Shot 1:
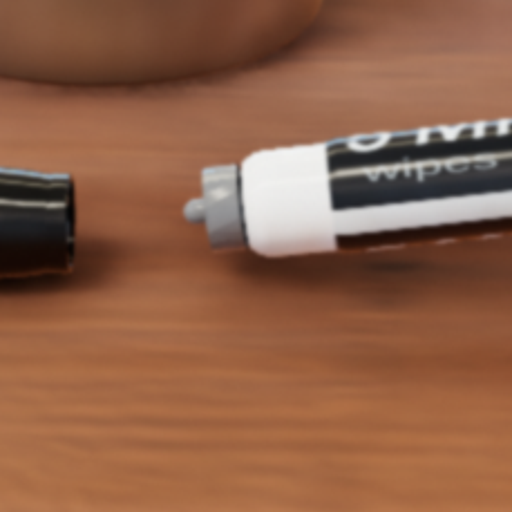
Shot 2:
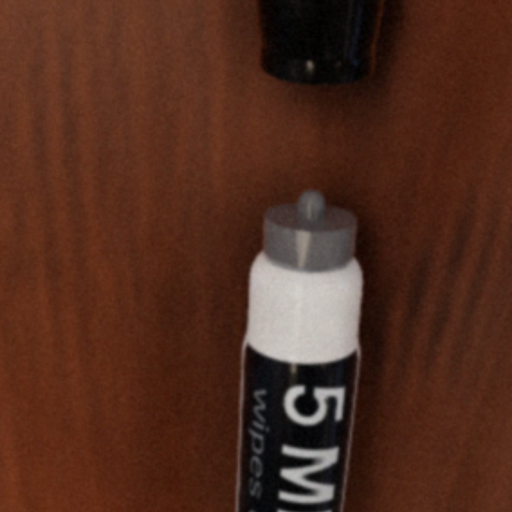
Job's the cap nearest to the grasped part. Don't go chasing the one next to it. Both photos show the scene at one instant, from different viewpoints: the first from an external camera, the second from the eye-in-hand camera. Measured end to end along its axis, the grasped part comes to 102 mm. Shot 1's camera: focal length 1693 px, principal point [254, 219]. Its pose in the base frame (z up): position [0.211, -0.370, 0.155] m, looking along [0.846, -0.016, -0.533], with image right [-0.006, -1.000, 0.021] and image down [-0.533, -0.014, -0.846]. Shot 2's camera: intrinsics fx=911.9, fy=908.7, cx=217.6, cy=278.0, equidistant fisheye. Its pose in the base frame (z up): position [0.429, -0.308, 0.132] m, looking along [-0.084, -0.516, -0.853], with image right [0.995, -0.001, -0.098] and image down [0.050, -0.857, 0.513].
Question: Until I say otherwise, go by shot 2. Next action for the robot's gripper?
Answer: Swing the grasped part's rear end 9 degrees away from the camera, pivoting on its leading end. Move the grasped part 2.2 mm away from the camera. Then push it straight in.
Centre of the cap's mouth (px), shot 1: [71, 223]
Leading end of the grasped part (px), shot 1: [183, 213]
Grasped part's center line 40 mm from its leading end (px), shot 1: [443, 184]
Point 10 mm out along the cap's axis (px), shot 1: [136, 224]
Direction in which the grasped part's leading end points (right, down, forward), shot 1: [-0.99, 0.11, 0.08]
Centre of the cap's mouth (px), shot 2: [316, 67]
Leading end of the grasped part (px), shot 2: [312, 190]
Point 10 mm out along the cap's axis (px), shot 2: [314, 135]
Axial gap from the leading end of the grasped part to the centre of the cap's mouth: 17.3 mm
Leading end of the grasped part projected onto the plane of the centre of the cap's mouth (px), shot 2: [317, 72]
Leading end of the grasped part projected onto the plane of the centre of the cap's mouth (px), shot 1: [70, 211]
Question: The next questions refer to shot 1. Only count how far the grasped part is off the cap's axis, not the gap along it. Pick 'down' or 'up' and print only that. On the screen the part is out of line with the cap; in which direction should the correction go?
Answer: down
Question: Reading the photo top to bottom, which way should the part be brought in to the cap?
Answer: Toward the bottom
